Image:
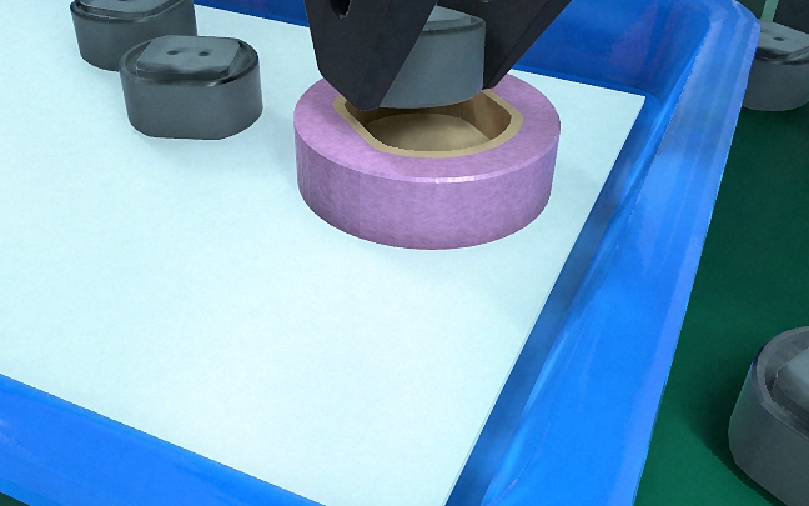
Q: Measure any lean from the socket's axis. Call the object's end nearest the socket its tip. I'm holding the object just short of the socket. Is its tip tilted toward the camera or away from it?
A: Toward the camera.
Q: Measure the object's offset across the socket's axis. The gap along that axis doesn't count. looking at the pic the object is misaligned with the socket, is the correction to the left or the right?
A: to the right
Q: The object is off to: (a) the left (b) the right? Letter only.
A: a
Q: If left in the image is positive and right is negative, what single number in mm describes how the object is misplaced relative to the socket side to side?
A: +4 mm
